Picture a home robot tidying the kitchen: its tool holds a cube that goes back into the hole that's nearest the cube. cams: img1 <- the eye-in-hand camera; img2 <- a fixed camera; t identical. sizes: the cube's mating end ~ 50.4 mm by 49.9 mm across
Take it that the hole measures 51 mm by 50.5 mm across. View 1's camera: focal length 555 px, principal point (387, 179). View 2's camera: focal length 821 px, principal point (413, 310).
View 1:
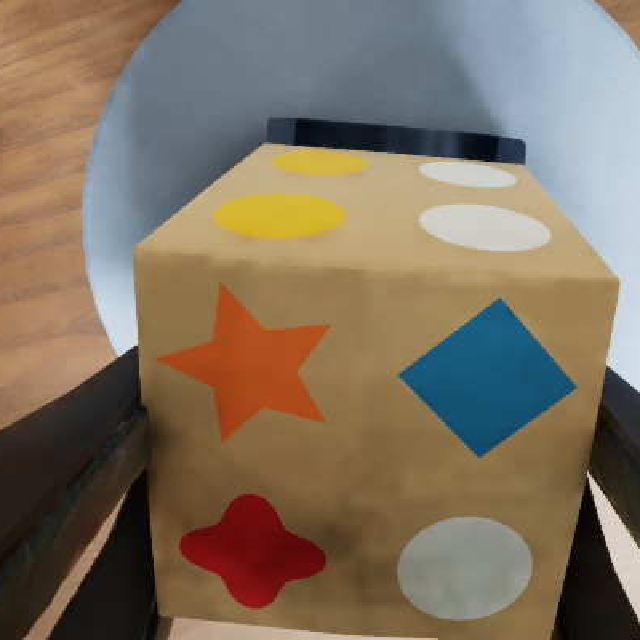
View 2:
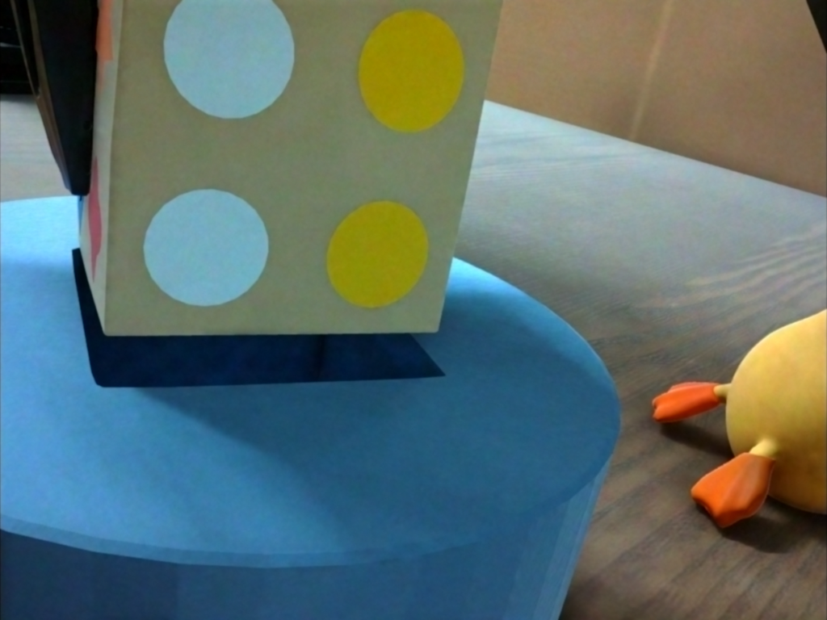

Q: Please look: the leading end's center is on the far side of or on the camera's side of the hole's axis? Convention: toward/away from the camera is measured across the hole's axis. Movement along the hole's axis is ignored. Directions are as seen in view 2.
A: Far side
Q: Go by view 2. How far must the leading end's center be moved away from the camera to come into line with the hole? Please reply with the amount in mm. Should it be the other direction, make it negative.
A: -3
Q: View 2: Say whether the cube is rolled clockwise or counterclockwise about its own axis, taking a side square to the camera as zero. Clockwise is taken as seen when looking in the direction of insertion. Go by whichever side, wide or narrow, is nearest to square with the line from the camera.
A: Counterclockwise
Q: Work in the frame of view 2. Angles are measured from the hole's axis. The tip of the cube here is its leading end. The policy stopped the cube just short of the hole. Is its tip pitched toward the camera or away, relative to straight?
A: Its tip is pitched toward the camera.
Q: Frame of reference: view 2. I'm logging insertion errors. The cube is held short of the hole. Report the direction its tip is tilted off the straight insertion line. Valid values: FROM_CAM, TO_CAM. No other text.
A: TO_CAM
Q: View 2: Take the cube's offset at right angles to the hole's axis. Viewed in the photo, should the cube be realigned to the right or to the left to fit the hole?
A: Right
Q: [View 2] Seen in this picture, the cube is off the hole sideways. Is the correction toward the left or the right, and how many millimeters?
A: Toward the right, 1 mm
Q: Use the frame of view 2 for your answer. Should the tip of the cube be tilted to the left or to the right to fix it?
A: The tip should be tilted to the left.
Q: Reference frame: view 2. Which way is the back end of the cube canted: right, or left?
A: It's canted left.
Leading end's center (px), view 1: (382, 272)
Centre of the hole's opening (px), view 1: (385, 252)
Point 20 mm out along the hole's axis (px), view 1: (381, 292)
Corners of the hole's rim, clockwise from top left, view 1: (266, 112), (530, 138), (493, 380), (253, 355)
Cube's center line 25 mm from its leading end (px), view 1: (376, 343)
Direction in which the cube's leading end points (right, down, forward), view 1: [0.03, -0.28, 0.96]
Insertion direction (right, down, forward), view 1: [0.03, -0.20, 0.98]
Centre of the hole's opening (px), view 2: (246, 307)
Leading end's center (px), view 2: (244, 286)
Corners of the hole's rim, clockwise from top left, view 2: (69, 246), (341, 257), (451, 379), (91, 389)
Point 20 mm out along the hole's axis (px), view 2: (261, 188)
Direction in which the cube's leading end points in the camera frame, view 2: [-0.15, 0.94, 0.30]
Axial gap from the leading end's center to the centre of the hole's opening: 2 mm
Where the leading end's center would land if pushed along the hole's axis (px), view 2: (242, 299)
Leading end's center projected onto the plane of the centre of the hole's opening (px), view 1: (382, 268)
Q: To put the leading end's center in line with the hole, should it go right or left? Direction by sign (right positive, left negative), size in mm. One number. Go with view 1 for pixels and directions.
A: 0
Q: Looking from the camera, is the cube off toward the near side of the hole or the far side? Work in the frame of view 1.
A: Far side
